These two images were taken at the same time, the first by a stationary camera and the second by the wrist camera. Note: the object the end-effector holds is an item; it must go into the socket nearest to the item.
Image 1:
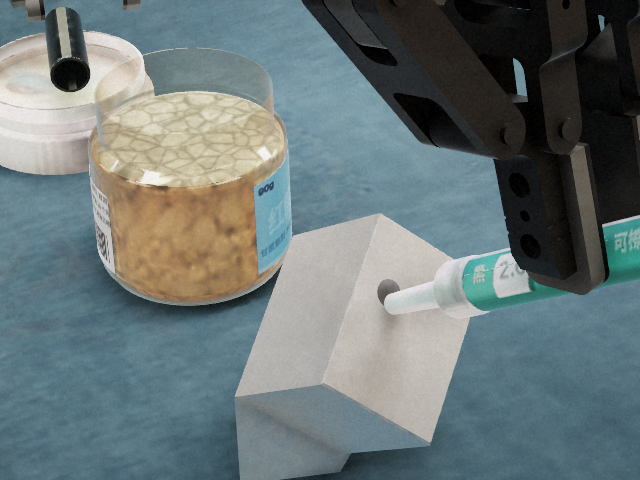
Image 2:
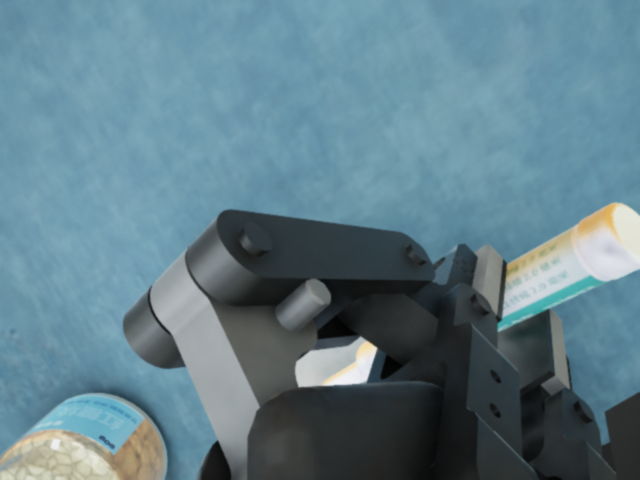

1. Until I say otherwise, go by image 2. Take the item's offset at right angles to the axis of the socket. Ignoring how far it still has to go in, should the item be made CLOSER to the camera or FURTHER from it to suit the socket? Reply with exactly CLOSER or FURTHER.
CLOSER
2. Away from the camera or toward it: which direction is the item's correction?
Toward the camera.
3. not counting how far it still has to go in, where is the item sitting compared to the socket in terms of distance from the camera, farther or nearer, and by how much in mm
farther, 3 mm
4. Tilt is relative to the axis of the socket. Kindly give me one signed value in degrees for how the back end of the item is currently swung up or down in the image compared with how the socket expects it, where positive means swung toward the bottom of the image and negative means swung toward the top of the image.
+2°
